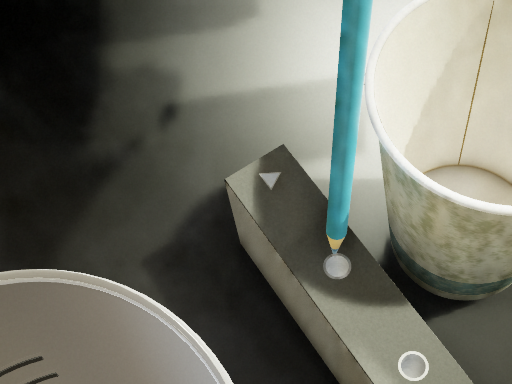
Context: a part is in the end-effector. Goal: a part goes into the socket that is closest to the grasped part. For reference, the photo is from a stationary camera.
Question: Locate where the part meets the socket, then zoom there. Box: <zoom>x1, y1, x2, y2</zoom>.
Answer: <zoom>260, 210, 360, 310</zoom>
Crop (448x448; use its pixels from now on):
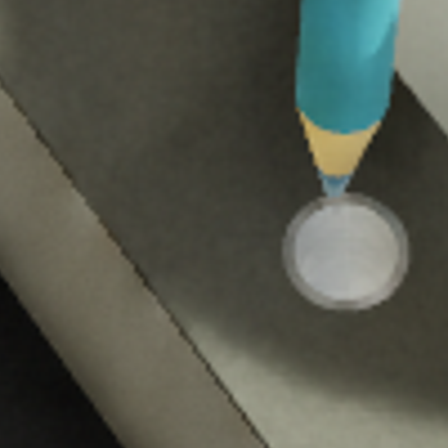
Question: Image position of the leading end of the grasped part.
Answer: [333, 193]
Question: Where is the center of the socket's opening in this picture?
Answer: [345, 251]
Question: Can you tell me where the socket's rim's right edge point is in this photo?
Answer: [397, 252]
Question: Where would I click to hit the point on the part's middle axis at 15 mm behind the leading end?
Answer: [342, 91]
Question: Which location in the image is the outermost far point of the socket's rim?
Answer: [346, 203]
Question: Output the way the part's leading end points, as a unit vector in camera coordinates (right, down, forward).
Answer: [0.03, 0.58, 0.82]
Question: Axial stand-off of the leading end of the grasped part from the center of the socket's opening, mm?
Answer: 2 mm
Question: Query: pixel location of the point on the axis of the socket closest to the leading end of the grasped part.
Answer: [346, 239]
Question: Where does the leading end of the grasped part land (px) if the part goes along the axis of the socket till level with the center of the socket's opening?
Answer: [333, 205]
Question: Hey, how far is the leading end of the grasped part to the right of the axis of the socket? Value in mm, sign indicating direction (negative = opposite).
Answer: -1
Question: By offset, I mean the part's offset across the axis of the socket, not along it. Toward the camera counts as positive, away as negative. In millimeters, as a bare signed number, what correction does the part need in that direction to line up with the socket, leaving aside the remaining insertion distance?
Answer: 4
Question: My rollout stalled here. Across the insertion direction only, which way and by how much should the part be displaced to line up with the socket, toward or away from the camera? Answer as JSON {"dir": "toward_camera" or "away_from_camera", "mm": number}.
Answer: {"dir": "toward_camera", "mm": 4}
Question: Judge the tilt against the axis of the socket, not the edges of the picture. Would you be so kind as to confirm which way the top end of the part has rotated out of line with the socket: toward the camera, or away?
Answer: Away
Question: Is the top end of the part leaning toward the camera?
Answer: No
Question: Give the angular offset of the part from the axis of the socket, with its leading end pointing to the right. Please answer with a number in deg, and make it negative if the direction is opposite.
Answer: -3
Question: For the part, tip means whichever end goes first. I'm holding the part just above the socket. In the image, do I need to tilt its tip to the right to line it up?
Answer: Yes
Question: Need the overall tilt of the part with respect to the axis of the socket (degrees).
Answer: 8
